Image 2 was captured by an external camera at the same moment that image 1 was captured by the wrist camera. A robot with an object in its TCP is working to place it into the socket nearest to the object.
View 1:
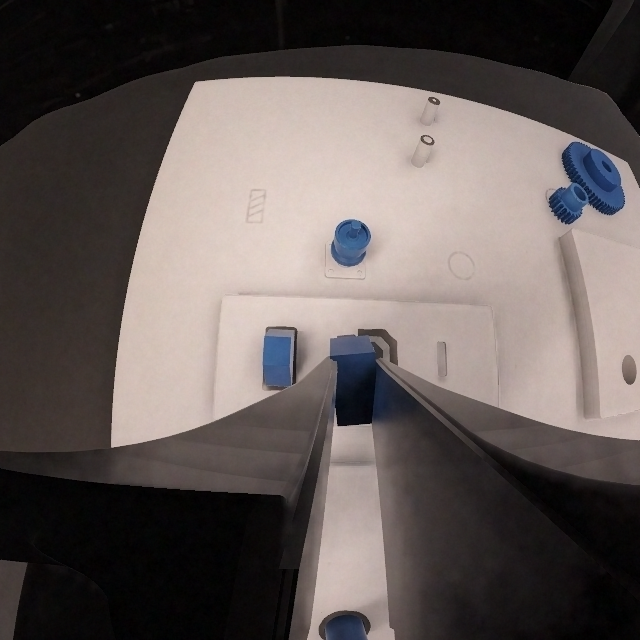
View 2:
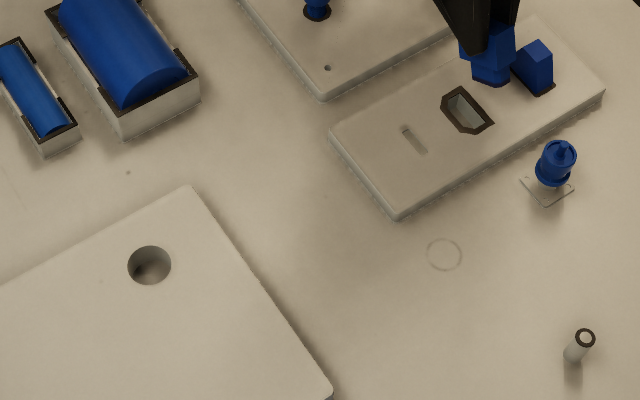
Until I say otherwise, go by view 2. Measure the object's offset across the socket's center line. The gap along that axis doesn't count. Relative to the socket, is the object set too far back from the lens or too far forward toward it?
Too far back from the lens, 11 mm.

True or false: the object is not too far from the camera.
False

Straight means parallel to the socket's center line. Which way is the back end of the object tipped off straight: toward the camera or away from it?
The back end is tipped away from the camera.

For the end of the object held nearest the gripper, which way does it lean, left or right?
left

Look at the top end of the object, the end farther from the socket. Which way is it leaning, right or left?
Left
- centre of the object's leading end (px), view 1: (350, 358)
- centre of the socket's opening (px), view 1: (377, 359)
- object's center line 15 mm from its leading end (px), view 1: (353, 374)
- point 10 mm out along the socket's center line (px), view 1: (383, 355)
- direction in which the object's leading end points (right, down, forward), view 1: [0.04, -0.22, 0.97]
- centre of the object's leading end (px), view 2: (489, 80)
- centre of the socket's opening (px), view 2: (464, 112)
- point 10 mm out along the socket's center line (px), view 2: (468, 99)
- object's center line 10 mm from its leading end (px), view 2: (487, 59)
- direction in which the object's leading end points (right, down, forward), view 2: [0.17, 0.80, 0.58]
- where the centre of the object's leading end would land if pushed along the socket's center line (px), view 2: (484, 96)
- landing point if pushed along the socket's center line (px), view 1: (345, 362)

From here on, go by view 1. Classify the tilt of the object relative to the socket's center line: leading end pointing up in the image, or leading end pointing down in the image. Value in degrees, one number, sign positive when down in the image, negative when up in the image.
-28
